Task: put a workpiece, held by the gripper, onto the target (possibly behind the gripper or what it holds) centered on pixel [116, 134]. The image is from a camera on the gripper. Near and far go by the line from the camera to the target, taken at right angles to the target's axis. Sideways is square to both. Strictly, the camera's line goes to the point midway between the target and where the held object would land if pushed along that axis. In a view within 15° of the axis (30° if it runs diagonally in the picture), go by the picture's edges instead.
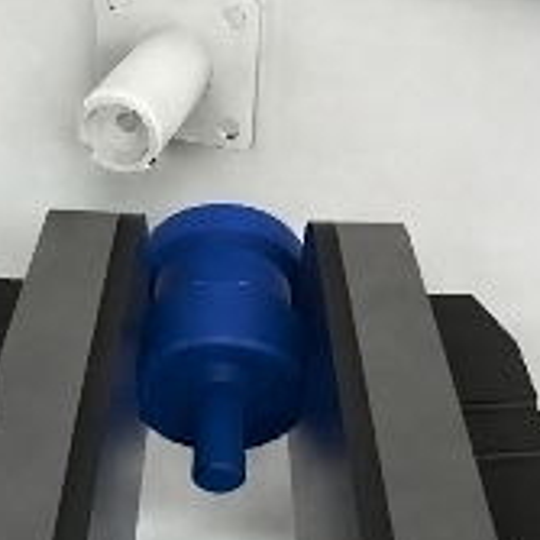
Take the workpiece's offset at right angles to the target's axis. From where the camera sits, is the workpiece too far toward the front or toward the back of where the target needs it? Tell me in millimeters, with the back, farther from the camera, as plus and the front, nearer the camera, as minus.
+1.3 mm

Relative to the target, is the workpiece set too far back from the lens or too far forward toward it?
Too far back from the lens, 1.3 mm.

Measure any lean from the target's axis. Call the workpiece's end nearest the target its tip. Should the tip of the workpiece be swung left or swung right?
It should be swung right.

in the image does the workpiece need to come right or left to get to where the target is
left

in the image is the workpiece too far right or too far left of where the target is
too far right

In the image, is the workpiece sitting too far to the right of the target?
Yes
